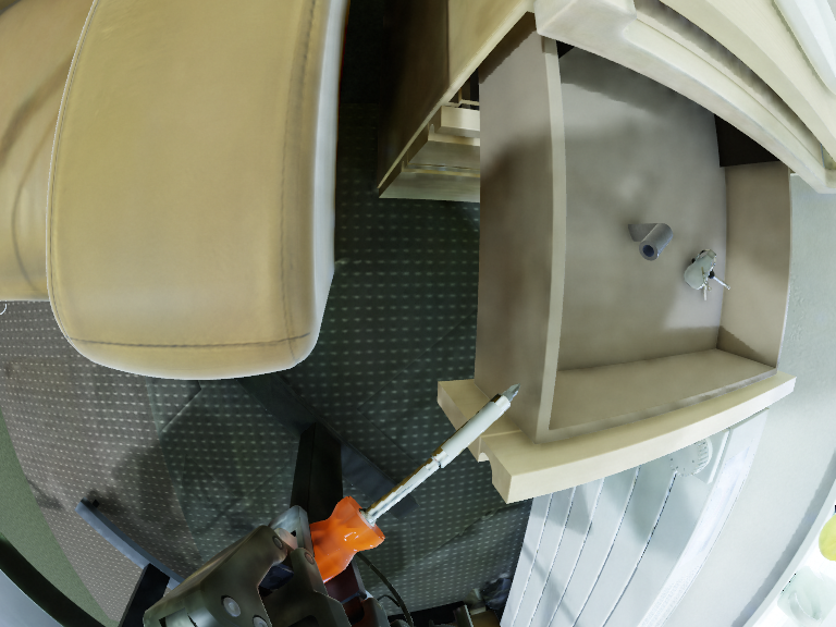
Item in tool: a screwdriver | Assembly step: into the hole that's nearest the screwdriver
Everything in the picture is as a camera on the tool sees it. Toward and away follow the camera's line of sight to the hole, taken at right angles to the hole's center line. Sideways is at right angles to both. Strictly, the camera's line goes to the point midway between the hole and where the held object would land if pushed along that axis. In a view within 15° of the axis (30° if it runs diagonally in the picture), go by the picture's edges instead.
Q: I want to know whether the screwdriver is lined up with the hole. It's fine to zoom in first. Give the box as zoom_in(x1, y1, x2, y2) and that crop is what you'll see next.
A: zoom_in(430, 160, 720, 450)
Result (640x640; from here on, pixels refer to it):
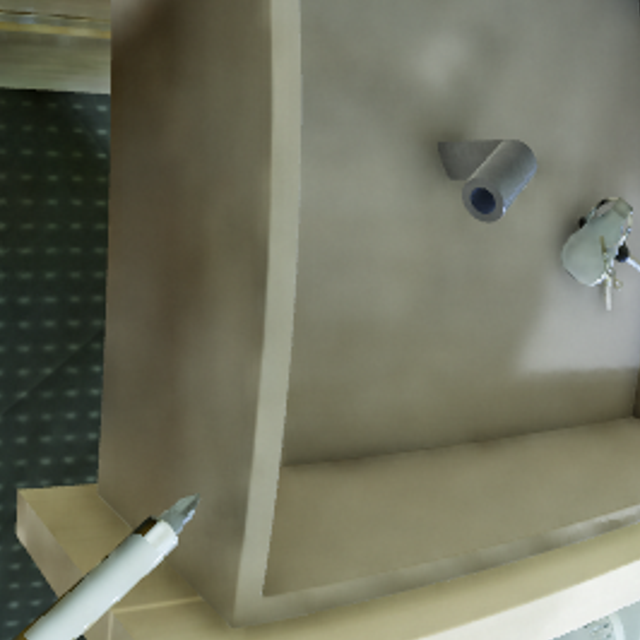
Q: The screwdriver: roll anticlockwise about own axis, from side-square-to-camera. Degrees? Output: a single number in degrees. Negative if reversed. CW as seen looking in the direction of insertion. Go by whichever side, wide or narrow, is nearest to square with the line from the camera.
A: 16
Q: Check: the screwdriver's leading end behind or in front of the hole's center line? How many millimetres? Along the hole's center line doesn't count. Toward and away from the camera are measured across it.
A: in front, 2.0 mm
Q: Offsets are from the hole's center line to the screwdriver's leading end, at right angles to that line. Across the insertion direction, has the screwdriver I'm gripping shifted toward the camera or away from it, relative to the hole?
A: It has shifted toward the camera.
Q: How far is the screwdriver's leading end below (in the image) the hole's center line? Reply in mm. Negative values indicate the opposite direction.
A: -0.1
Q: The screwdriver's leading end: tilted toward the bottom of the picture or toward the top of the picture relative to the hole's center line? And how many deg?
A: up, 1 degree
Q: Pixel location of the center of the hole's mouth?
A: [482, 200]
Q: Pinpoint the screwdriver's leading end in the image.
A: [199, 495]
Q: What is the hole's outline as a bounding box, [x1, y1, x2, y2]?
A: [470, 187, 495, 213]
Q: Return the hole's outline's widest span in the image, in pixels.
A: 29 px
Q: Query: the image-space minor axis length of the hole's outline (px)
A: 22 px
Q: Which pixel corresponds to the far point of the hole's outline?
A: [475, 209]
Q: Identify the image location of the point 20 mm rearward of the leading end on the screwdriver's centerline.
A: [142, 550]
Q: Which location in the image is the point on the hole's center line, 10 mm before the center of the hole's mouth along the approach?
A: [471, 214]
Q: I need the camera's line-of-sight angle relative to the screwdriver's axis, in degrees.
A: 67 degrees
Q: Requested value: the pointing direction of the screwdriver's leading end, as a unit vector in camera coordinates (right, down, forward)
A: [0.76, -0.57, 0.31]
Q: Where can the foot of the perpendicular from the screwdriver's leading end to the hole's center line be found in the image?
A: [197, 497]
